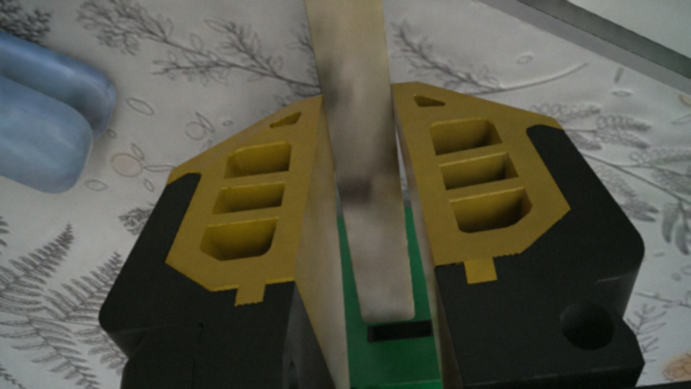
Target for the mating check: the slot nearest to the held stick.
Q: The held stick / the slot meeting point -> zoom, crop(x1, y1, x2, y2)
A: crop(220, 159, 450, 389)
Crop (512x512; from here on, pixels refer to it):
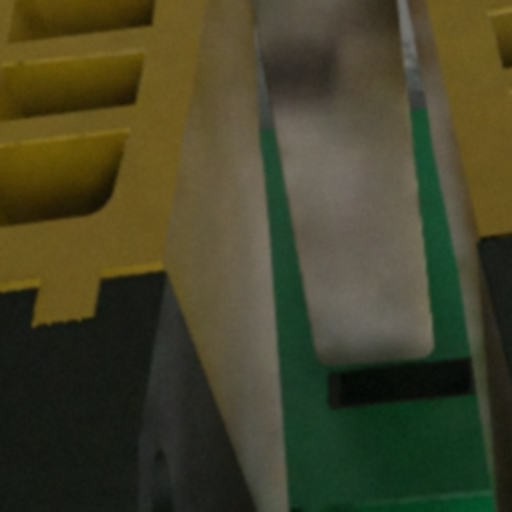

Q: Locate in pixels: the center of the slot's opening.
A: (403, 382)

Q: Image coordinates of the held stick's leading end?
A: (375, 353)

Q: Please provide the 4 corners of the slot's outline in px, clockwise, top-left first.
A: (339, 373), (468, 359), (470, 392), (339, 406)

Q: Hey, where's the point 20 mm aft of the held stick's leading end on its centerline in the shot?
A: (359, 240)

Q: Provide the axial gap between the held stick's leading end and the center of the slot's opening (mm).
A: 3.6

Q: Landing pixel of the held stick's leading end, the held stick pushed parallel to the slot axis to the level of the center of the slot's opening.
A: (380, 372)

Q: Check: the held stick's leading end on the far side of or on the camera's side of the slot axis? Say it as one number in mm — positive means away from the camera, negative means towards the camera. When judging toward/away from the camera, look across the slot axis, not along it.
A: 2.4

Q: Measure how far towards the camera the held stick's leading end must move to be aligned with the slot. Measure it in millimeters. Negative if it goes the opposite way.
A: 2.4

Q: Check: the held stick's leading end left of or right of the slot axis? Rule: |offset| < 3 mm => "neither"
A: neither

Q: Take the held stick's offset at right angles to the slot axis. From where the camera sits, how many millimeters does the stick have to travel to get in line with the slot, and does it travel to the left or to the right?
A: 2.4 mm, to the right

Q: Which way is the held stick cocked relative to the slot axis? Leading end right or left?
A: left

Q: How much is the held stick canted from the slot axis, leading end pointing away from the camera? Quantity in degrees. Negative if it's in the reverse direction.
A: 1

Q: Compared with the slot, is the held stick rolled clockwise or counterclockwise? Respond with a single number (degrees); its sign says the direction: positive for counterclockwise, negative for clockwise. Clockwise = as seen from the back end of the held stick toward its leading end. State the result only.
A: 2
